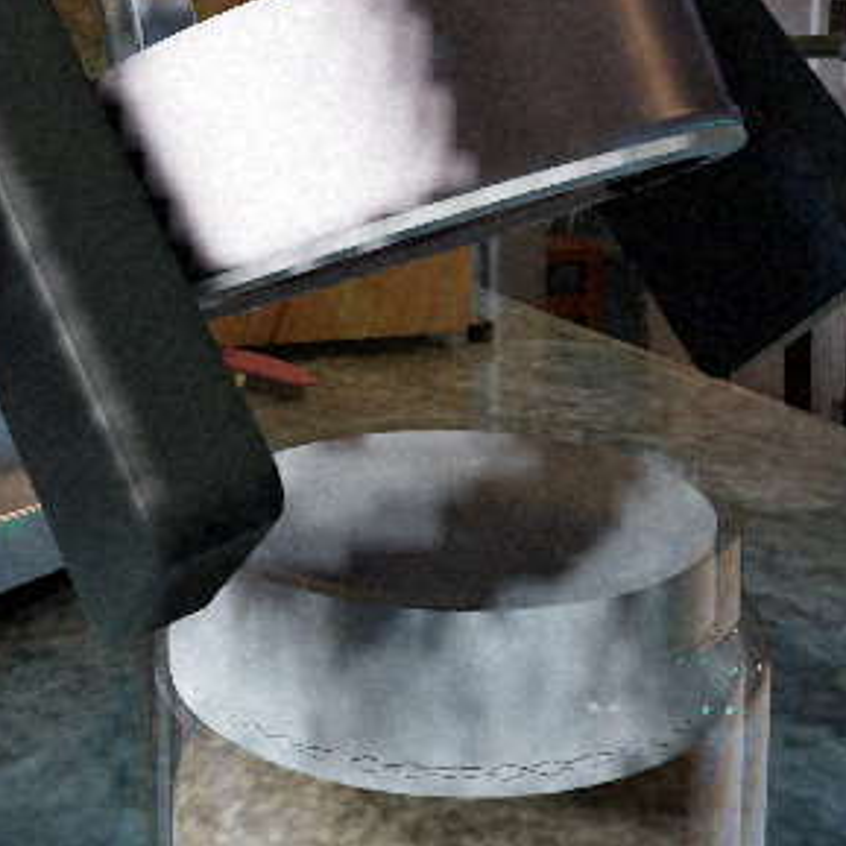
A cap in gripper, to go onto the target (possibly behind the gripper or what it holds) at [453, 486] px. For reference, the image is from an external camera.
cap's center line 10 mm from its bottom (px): (382, 109)
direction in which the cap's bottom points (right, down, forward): [0.30, 0.95, -0.07]
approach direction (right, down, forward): [0.01, 0.99, 0.11]
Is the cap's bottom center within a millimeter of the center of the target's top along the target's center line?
no
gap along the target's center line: 17.5 mm
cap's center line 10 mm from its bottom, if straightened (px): (424, 101)
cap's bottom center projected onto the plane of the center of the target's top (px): (426, 496)
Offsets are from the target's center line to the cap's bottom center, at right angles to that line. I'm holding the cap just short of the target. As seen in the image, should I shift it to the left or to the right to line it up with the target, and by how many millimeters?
To the right, 1.9 mm
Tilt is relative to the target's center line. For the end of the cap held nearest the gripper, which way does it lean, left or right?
left
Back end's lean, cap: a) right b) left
b
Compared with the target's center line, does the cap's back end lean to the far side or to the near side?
far side
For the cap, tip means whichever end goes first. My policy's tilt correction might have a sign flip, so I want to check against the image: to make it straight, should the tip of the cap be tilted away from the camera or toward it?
The tip should be tilted away from the camera.
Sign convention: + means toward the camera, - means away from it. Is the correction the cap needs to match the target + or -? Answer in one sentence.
The correction is -.
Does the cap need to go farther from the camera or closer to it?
Farther from the camera, by 2.1 mm.
